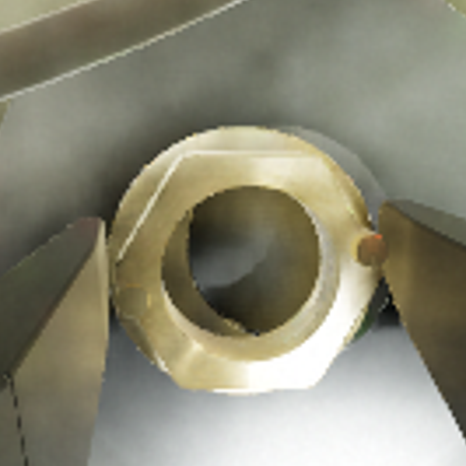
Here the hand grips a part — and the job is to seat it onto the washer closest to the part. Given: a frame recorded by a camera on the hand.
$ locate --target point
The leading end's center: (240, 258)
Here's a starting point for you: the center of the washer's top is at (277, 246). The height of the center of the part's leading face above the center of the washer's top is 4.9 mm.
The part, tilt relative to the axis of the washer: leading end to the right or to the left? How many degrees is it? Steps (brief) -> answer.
Leading end at (240, 258)
10 mm back along its center line: (249, 273)
If it were straight, that would be at (249, 262)
The difference has a component of 0.1 px to the right
At about 6.23 px/mm, that's 0.1 / 6.23 = 0.0 mm
Its rear end leans asin(0.0 / 10) = 0° that way
=> 0 degrees

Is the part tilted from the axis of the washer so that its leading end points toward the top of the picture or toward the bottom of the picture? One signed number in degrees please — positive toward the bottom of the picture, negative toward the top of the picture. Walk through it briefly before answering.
Leading end at (240, 258)
10 mm back along its center line: (249, 273)
If it were straight, that would be at (249, 262)
The difference has a component of 11.2 px toward the bottom of the picture
At about 6.33 px/mm, that's 11.2 / 6.33 = 1.8 mm
Its rear end leans asin(1.8 / 10) = 10° that way, so its leading end points toward the top of the picture
=> -10
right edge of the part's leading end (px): (369, 258)
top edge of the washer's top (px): (275, 123)
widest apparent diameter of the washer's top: 249 px
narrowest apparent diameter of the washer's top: 241 px
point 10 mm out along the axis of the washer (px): (289, 248)
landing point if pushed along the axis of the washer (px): (236, 257)
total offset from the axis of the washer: 7.8 mm
